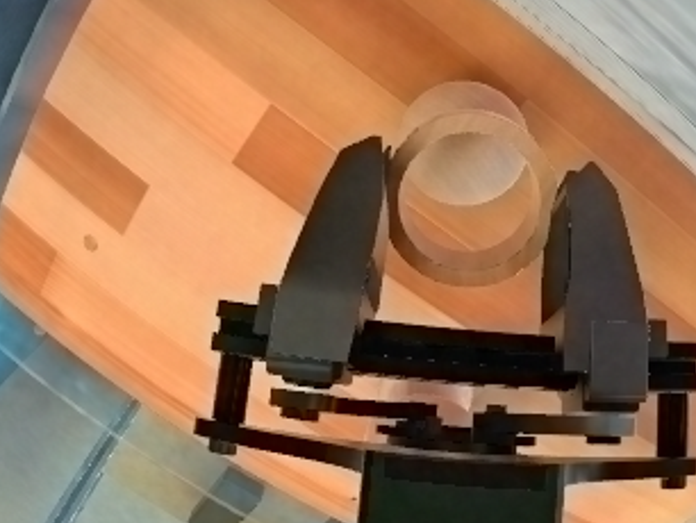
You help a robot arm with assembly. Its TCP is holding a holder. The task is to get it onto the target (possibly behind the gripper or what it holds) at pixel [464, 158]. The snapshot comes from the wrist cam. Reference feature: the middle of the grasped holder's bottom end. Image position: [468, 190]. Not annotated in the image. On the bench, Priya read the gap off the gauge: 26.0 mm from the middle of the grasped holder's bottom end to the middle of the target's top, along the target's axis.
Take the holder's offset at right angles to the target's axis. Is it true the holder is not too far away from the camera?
No

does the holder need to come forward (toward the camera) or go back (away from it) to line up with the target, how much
forward, 1.3 mm

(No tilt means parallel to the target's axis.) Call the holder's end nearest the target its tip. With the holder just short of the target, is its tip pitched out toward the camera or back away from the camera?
Back away from the camera

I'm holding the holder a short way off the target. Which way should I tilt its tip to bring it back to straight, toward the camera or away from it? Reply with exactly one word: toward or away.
toward

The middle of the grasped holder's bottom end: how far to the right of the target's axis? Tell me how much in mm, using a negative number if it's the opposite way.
-0.3

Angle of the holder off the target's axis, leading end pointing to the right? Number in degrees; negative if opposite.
0

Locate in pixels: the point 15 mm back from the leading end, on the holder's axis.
[469, 202]

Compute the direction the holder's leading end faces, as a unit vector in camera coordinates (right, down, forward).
[-0.02, -0.18, 0.98]

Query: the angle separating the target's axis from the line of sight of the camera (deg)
15°

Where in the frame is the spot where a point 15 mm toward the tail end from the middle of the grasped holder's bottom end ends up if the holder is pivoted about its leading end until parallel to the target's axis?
[471, 210]

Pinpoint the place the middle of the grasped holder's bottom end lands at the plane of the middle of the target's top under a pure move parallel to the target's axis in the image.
[464, 162]
